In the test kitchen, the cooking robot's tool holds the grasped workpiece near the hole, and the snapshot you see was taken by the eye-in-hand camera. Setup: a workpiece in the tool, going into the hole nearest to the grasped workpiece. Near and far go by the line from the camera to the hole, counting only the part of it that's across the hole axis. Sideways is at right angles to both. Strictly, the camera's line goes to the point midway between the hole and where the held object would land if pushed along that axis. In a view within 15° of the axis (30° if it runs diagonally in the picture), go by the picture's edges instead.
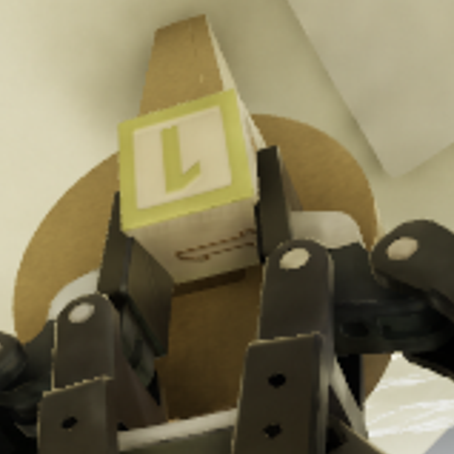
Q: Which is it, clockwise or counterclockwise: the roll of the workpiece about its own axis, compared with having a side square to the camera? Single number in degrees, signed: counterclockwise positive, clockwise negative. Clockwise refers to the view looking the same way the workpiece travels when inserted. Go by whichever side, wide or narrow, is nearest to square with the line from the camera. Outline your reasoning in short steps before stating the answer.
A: Across its leading end, its midline runs from (170, 233) to (282, 203)
Square to the camera, that would run from (175, 250) to (274, 186)
So it's rolled about 21° clockwise
Answer: -21
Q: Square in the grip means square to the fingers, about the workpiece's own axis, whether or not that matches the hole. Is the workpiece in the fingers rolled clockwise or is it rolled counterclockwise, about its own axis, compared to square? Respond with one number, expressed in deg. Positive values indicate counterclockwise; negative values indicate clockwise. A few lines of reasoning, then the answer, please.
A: Across its leading end, its midline runs from (170, 233) to (282, 203)
Square in the fingers, that would run from (170, 234) to (282, 202)
So it's rolled about 1° clockwise
Answer: -1
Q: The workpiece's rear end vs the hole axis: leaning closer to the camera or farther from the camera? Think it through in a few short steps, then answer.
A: If it were straight, the workpiece would be seen about 45° from end-on
It's seen about 34° from end-on
Its rear end leans 45 - 34 = 11° closer to the camera, so its leading end points farther from the camera
Answer: Closer
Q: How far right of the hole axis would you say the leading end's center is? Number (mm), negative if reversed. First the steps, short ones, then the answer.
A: Leading end at (225, 219), hole at (181, 244)
Gap along the axis ≈ 3.9 mm
Pushed straight in, it lands at (230, 228)
Its miss has a component of 50.2 px right
Scale that way ≈ 3.97 px/mm
Offset = 50.2 / 3.97 = 12.6 mm
Answer: 12.6
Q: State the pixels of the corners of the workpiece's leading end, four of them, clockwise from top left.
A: (165, 185), (272, 154), (293, 255), (175, 286)
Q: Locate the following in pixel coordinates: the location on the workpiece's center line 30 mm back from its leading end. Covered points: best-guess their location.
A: (182, 154)
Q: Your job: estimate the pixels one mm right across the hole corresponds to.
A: 3.9
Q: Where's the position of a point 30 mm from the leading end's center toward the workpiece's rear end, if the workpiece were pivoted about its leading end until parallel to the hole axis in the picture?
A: (181, 135)
